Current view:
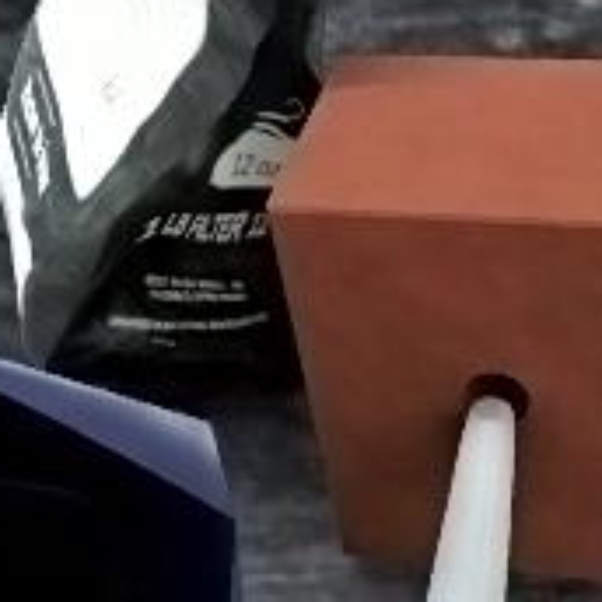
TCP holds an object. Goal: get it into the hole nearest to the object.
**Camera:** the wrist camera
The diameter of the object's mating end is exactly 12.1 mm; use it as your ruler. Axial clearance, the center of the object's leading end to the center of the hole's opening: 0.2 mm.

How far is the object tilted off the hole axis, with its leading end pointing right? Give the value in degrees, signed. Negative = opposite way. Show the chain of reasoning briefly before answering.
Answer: Leading end at (493, 406)
30 mm back along its center line: (476, 522)
If it were straight, that would be at (466, 520)
The difference has a component of 10.5 px right
At about 5.6 px/mm, that's 10.5 / 5.6 = 1.9 mm
Its back end leans asin(1.9 / 30) = 4° that way, so its leading end points left
=> -4
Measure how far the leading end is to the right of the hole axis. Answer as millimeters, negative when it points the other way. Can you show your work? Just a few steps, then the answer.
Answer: Leading end at (493, 406), hole at (496, 399)
Gap along the axis ≈ 0.2 mm
Pushed straight in, it lands at (493, 406)
Its miss has a component of 1.3 px left
Scale that way ≈ 5.14 px/mm
Offset = 1.3 / 5.14 = 0.3 mm
=> -0.3
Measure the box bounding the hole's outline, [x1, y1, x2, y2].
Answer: [462, 372, 530, 425]
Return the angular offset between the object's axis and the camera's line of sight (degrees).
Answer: 43°
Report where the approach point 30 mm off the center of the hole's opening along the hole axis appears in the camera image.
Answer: (469, 513)
